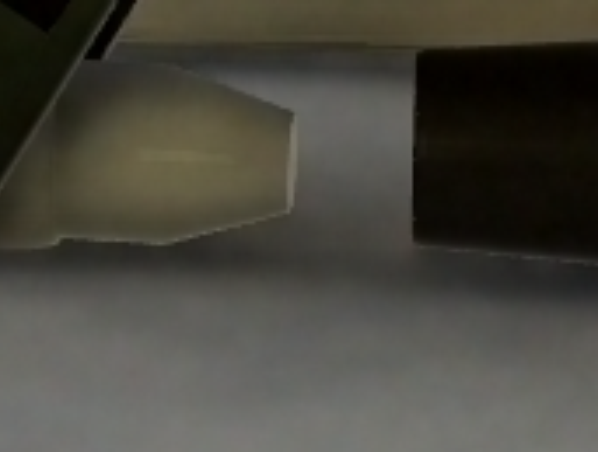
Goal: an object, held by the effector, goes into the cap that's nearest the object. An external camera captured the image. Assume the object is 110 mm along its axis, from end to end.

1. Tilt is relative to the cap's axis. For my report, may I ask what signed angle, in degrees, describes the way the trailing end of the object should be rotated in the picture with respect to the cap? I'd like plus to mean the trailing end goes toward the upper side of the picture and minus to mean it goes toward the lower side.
-2.2°
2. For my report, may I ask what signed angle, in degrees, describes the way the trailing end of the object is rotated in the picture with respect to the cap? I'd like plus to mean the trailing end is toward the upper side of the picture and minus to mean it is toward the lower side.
+2.2°
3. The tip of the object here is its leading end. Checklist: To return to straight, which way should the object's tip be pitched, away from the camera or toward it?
The tip should be pitched 4.3° away from the camera.
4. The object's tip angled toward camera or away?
toward
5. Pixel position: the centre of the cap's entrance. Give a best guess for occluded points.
[414, 148]
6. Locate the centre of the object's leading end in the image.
[292, 162]
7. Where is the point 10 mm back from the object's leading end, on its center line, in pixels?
[169, 155]
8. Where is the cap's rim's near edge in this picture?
[416, 148]
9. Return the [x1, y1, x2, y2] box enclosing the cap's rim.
[412, 54, 417, 241]
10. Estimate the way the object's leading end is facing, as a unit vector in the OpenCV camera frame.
[1.00, 0.07, -0.04]
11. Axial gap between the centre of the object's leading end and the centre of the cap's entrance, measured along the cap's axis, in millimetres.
9.7 mm
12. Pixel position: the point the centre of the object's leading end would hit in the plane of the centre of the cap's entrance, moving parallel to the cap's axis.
[412, 165]
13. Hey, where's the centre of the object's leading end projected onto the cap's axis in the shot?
[292, 145]
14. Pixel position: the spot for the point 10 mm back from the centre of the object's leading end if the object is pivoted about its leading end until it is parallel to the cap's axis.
[169, 159]
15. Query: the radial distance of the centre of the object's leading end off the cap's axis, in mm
7.2
